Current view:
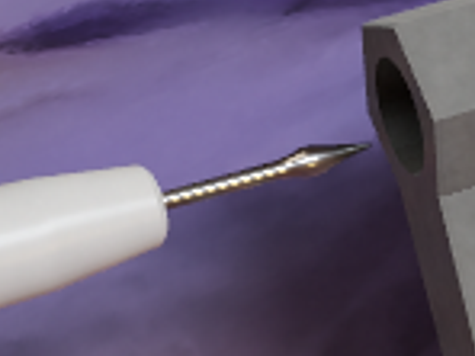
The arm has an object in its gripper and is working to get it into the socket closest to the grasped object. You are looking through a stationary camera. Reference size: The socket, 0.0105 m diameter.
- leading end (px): [371, 144]
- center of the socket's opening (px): [399, 115]
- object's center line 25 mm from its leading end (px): [93, 220]
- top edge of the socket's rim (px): [382, 56]
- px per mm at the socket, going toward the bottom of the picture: 11.7
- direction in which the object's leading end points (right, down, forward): [0.92, -0.26, 0.28]
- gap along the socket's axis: 3.0 mm
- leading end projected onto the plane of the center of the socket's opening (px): [403, 134]
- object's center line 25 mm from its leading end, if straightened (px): [93, 226]

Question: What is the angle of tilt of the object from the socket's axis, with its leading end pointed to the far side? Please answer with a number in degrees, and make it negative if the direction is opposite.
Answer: 1.3

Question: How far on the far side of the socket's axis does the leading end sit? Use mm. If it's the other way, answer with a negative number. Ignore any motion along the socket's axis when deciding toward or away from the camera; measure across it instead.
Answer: 0.5

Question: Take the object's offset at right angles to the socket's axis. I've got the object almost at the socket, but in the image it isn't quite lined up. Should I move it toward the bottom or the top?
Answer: top

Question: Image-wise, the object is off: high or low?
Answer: Low
